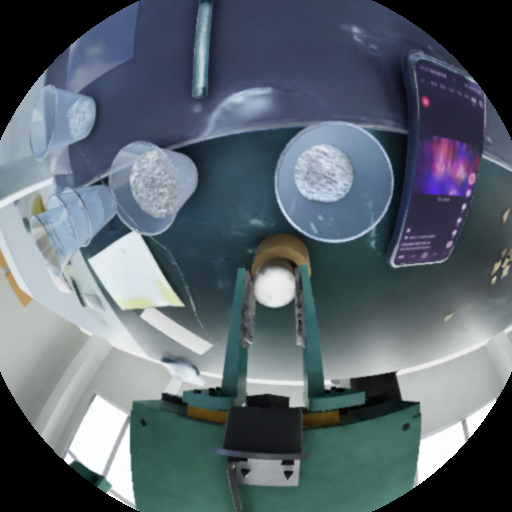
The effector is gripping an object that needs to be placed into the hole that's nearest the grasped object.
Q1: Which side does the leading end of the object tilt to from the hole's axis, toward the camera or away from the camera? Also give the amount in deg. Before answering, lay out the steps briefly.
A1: Leading end at [275, 275]
20 mm back along its center line: [274, 287]
If it were straight, that would be at [272, 292]
The difference has a component of 4.9 px toward the camera
At about 1.14 px/mm, that's 4.9 / 1.14 = 4.3 mm
Its back end leans asin(4.3 / 20) = 12° that way, so its leading end points away from the camera
Answer: Away, 12°
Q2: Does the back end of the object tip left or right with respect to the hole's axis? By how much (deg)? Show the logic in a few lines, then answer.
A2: Leading end at [275, 275]
20 mm back along its center line: [274, 287]
If it were straight, that would be at [272, 292]
The difference has a component of 1.0 px right
At about 1.51 px/mm, that's 1.0 / 1.51 = 0.7 mm
Its back end leans asin(0.7 / 20) = 2° that way, so its leading end points left
Answer: Right, 2°
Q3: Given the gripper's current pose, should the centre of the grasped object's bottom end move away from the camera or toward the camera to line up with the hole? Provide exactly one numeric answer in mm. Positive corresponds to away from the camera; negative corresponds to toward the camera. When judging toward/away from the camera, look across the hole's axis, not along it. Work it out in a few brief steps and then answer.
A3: Leading end at [275, 275], hole at [280, 273]
Gap along the axis ≈ 4.5 mm
Pushed straight in, it lands at [275, 271]
Its miss has a component of 1.5 px toward the camera
Scale that way ≈ 1.06 px/mm
Offset = 1.5 / 1.06 = 1.4 mm
Answer: +1.4
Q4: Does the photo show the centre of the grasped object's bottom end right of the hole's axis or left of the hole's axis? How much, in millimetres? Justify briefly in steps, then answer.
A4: Leading end at [275, 275], hole at [280, 273]
Gap along the axis ≈ 4.5 mm
Pushed straight in, it lands at [275, 271]
Its miss has a component of 5.4 px left
Scale that way ≈ 1.29 px/mm
Offset = 5.4 / 1.29 = 4.2 mm
Answer: Left, 4.2 mm
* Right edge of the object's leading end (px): [293, 276]
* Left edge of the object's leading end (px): [256, 273]
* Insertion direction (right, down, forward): [0.16, -0.50, 0.85]
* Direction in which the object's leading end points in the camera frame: [0.12, -0.31, 0.94]
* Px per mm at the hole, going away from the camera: 1.1
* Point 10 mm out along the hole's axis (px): [280, 281]
